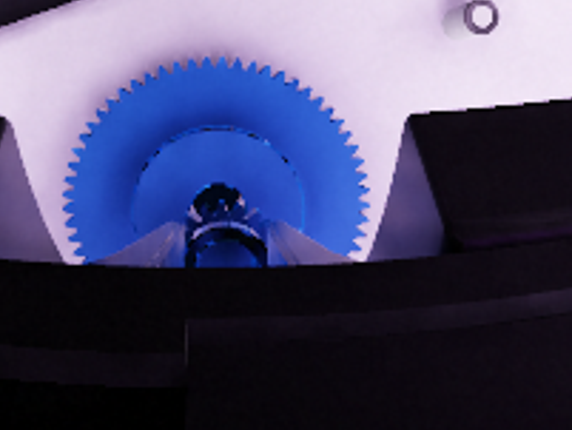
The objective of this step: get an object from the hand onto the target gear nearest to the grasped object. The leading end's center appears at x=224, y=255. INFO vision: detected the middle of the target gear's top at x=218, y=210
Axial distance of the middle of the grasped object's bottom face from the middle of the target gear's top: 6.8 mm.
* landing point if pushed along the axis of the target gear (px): x=223, y=249
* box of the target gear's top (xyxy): [130, 127, 305, 291]
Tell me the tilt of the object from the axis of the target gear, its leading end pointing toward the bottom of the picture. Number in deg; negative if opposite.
3
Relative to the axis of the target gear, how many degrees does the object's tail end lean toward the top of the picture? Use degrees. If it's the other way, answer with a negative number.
3
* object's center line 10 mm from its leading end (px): x=225, y=262
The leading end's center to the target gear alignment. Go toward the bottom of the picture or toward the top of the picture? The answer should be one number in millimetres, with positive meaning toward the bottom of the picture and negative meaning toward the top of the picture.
-8
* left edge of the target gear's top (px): x=130, y=208
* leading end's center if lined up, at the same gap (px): x=219, y=214
